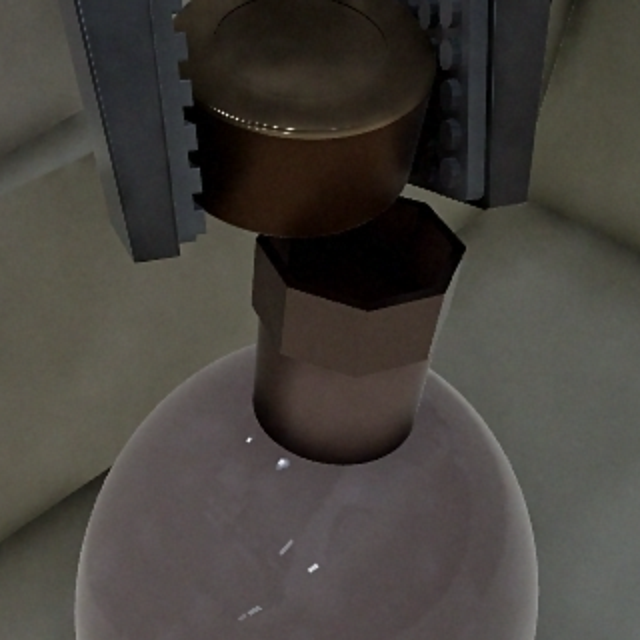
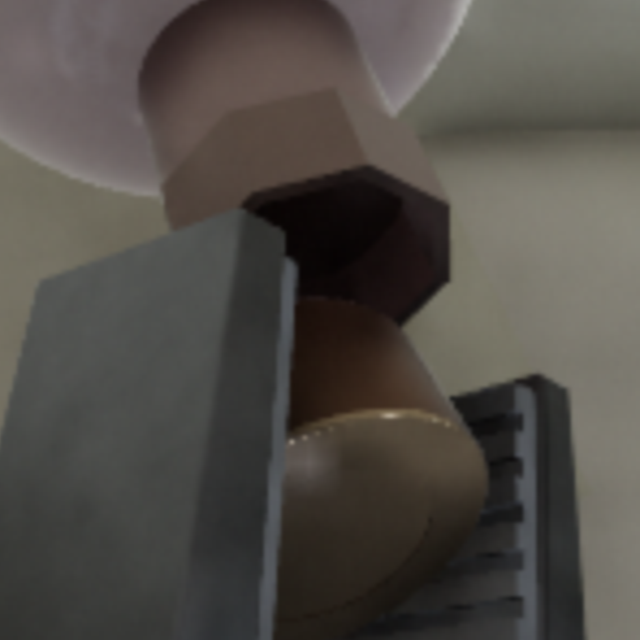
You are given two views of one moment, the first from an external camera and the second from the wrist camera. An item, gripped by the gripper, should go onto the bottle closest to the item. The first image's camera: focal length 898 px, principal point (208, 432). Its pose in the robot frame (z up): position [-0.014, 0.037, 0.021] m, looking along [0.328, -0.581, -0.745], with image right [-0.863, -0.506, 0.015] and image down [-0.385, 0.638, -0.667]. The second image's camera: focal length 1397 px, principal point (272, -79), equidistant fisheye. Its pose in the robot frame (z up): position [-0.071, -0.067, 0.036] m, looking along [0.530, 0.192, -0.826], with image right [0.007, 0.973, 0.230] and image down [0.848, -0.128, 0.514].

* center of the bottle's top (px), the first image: (361, 242)
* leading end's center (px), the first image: (287, 154)
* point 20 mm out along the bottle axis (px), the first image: (390, 74)
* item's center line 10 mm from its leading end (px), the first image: (296, 80)
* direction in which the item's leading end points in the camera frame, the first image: [-0.02, 0.55, 0.83]
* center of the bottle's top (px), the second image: (321, 275)
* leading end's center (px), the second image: (262, 424)
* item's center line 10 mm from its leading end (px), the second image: (304, 508)
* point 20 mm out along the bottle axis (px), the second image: (391, 466)
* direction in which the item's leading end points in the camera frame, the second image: [-0.34, -0.43, 0.84]
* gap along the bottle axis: 4 mm
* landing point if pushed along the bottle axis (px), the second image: (251, 388)
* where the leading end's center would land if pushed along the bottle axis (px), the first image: (284, 184)

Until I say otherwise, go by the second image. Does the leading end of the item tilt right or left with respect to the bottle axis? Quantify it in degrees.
left, 8°

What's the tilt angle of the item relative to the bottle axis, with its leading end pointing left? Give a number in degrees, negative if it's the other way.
8

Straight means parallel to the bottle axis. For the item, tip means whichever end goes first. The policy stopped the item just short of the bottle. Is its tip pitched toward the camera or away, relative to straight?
Its tip is pitched away from the camera.

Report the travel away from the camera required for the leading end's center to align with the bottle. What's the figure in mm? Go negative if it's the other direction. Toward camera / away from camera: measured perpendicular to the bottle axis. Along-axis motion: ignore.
-11

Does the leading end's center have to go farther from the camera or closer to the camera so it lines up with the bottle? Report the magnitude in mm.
closer, 11 mm

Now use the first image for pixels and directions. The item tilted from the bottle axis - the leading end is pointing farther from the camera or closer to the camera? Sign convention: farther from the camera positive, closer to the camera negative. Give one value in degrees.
8
